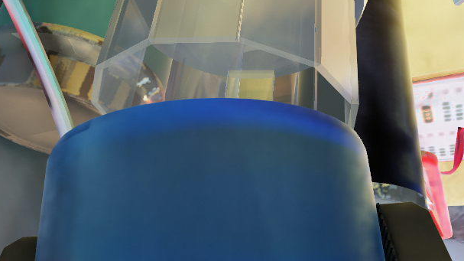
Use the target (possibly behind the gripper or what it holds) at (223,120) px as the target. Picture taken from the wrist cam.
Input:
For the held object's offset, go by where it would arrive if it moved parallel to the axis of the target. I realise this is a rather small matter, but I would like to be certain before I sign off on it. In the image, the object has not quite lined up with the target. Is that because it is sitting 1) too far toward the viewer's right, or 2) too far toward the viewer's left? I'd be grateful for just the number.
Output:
2
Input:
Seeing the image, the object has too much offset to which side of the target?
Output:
The left
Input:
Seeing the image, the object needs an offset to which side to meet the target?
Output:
The right
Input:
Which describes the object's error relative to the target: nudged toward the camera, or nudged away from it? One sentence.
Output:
It's nudged away from the camera.
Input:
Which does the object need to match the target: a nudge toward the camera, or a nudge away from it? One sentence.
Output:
It needs a nudge toward the camera.
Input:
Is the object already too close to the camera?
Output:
No
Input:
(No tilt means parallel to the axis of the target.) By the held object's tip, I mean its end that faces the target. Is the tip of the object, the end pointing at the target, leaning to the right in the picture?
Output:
No
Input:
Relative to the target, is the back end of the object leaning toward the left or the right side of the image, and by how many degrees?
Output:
Toward the right side, 9 degrees
